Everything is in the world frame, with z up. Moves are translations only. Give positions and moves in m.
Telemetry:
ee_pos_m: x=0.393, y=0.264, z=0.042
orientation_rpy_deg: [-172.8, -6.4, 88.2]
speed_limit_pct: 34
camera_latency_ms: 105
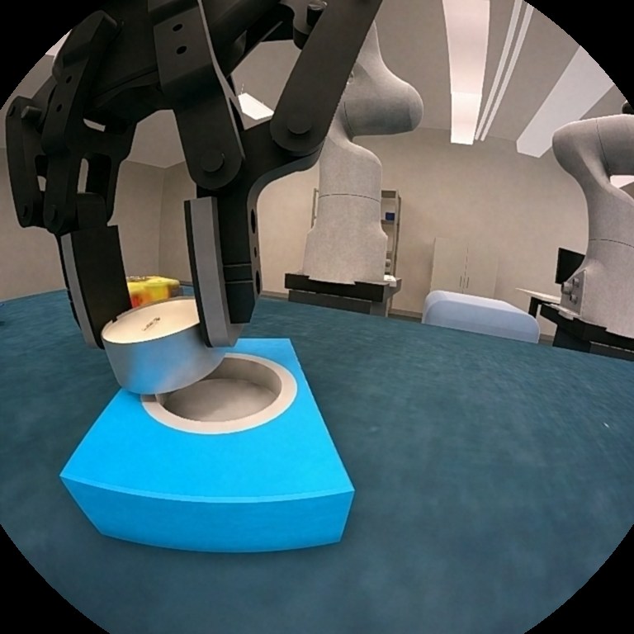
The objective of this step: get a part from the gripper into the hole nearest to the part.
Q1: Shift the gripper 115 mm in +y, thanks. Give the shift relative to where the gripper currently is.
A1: x=0.000, y=0.115, z=0.000
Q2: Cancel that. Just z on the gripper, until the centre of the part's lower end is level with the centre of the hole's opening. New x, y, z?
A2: x=0.393, y=0.264, z=0.036
